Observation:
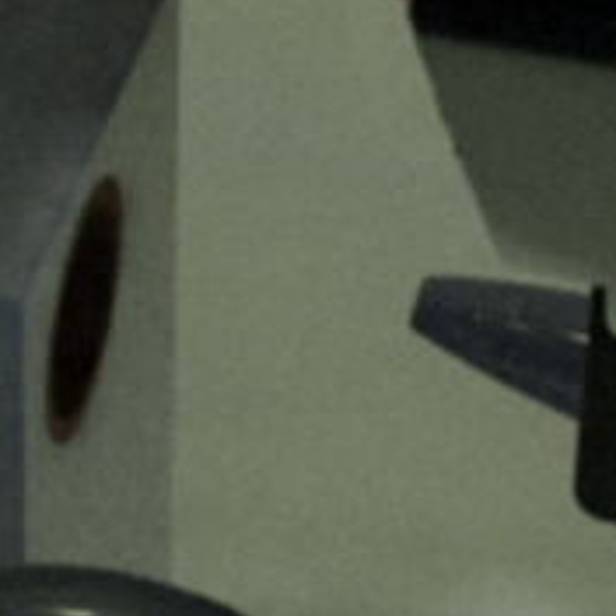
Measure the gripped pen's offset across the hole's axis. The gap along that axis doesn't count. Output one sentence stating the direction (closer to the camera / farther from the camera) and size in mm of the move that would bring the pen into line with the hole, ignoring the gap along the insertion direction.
Move it 3.7 mm closer to the camera.
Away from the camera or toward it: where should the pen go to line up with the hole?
Toward it
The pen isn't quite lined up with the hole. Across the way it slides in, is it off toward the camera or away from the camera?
away
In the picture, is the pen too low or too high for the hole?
It's too high in the picture.
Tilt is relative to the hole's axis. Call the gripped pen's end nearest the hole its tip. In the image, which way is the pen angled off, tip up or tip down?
Tip up
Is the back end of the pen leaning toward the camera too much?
No
